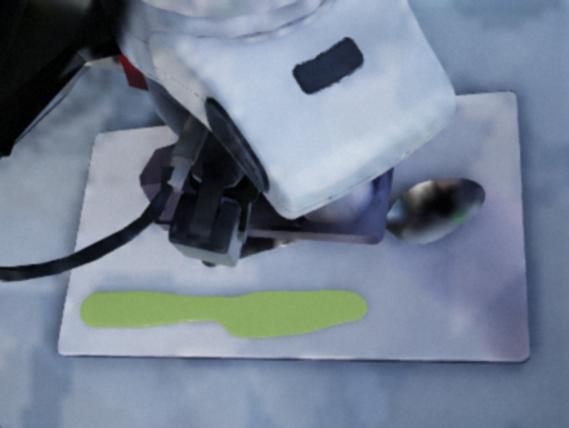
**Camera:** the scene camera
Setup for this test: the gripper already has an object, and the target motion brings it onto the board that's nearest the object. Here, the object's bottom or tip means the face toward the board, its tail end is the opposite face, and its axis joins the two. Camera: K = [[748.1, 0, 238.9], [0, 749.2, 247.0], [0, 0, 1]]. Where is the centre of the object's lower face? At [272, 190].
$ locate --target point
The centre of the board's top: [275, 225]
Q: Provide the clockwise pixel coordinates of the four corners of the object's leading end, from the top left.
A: [183, 147], [401, 143], [381, 244], [157, 232]

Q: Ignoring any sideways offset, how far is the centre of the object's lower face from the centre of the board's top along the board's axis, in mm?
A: 20.3 mm

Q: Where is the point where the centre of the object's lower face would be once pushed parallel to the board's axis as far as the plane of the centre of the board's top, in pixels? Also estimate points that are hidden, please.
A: [282, 205]

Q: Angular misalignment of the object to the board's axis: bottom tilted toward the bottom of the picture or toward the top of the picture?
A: down

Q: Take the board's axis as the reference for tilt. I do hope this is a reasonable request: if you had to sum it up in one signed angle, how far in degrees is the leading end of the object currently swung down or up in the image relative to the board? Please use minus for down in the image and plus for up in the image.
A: -3°

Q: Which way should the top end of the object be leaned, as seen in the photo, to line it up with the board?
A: Right

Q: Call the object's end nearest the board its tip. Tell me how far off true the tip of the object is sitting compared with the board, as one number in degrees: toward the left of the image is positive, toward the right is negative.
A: -7°

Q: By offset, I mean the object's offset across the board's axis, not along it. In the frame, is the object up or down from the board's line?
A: It's up from the line in the frame.

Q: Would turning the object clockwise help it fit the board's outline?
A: No.

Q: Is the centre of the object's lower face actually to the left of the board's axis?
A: no

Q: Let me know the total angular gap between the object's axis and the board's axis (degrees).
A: 8
